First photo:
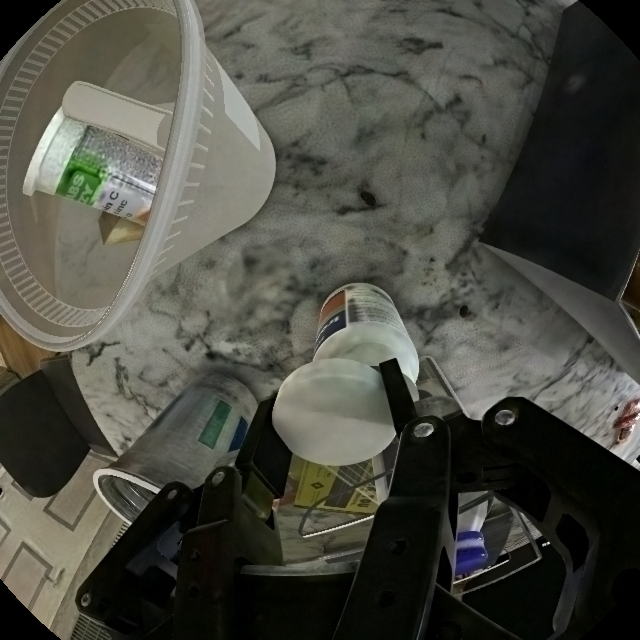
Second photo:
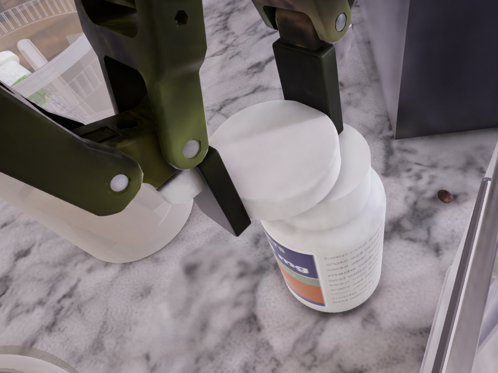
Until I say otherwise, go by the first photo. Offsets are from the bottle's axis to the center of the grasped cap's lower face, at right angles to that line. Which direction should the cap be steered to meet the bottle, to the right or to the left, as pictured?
It should be steered to the right.

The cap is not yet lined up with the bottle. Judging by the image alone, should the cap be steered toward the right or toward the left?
Toward the right

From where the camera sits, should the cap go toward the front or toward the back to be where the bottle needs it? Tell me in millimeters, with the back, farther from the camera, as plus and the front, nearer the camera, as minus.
+3.3 mm

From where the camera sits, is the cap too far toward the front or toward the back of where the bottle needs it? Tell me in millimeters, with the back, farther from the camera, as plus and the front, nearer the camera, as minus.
-3.3 mm

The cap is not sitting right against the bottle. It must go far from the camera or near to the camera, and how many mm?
Far from the camera, by 3.3 mm.
